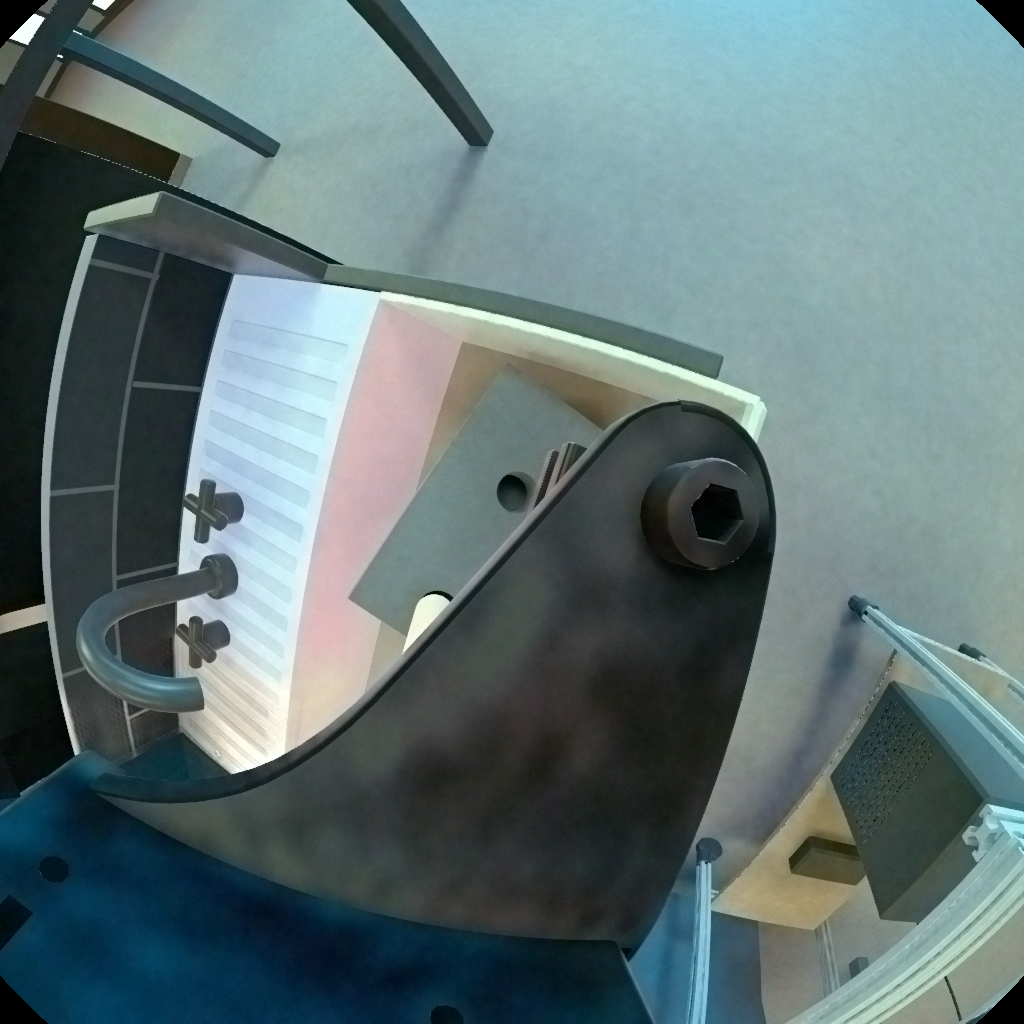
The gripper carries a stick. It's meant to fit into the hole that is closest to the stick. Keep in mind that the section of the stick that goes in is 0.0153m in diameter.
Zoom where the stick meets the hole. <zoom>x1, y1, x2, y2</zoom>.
<zoom>400, 550, 500, 650</zoom>
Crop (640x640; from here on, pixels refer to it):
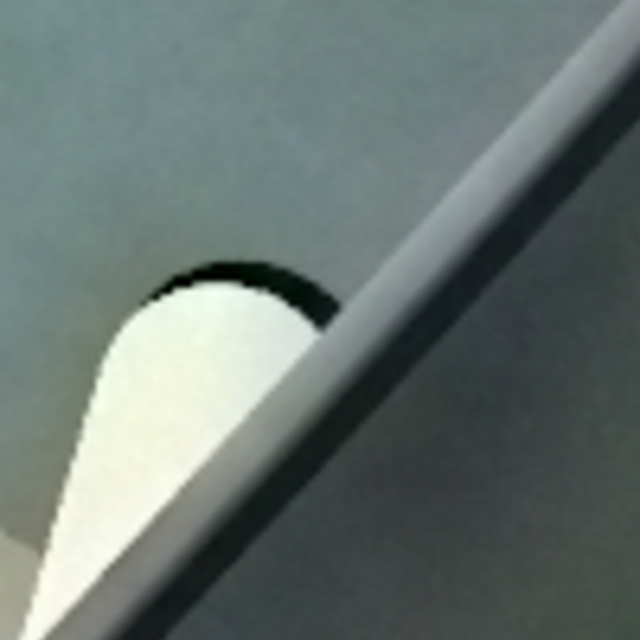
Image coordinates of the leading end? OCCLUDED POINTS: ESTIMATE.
(219, 402)
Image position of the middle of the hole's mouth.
(240, 390)
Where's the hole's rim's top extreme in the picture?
(237, 259)
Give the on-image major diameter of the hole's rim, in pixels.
265 px
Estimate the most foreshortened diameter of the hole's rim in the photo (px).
256 px
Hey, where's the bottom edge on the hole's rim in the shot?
(244, 518)
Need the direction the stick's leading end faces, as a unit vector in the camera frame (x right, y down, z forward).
[-0.14, -0.01, 0.99]
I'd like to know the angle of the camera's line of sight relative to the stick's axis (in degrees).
12.6°
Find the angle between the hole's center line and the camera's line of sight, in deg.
13.0°
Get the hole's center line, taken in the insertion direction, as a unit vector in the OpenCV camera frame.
[-0.15, -0.02, 0.99]
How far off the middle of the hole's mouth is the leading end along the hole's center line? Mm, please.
Hard to tell when looking along the axis: about 11 to 33 mm. A look from the side would help.
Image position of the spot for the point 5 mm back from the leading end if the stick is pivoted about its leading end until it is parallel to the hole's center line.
(218, 422)
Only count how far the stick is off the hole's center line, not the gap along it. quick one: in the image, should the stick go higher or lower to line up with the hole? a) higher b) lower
b
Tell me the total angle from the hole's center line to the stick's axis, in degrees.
0.9°
